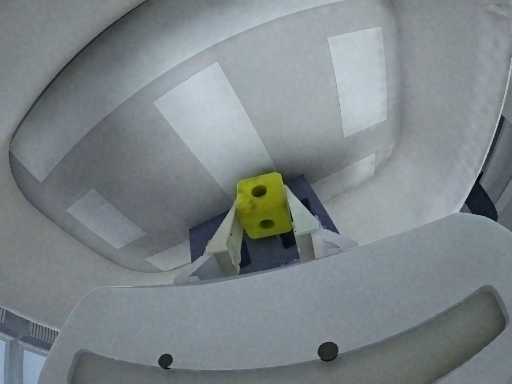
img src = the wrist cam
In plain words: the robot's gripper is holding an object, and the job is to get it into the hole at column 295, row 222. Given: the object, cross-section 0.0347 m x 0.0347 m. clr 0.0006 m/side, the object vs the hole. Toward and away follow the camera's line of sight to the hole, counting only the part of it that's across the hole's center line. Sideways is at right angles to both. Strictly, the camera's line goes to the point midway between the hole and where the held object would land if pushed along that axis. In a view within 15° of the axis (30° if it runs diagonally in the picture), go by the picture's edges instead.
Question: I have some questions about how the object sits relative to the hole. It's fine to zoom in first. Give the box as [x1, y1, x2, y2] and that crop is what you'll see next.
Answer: [200, 130, 350, 280]
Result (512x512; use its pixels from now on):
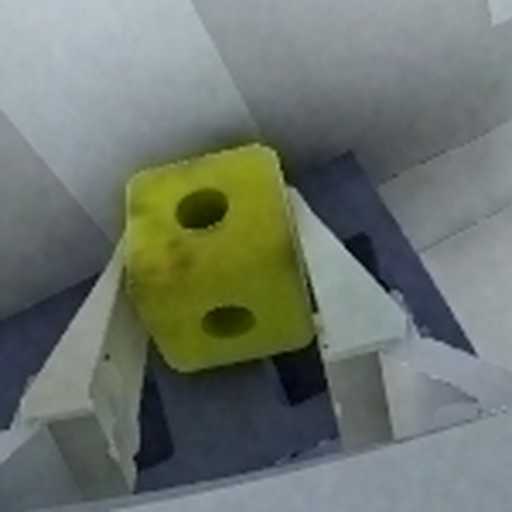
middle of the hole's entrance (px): (327, 315)
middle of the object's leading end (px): (238, 304)
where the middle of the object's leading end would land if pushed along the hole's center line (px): (241, 309)
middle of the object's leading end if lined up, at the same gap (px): (324, 309)
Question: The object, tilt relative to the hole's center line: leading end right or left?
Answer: left
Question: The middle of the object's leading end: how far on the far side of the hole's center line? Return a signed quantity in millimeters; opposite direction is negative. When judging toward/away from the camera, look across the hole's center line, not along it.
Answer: 13.6
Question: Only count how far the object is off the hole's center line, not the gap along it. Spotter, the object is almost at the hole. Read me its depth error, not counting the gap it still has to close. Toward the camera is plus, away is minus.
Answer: -13.6 mm
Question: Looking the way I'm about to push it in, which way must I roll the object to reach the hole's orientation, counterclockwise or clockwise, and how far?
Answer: Counterclockwise, 11°.
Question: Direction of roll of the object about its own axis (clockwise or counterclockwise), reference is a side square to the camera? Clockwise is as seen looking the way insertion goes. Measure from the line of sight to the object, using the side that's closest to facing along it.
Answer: clockwise
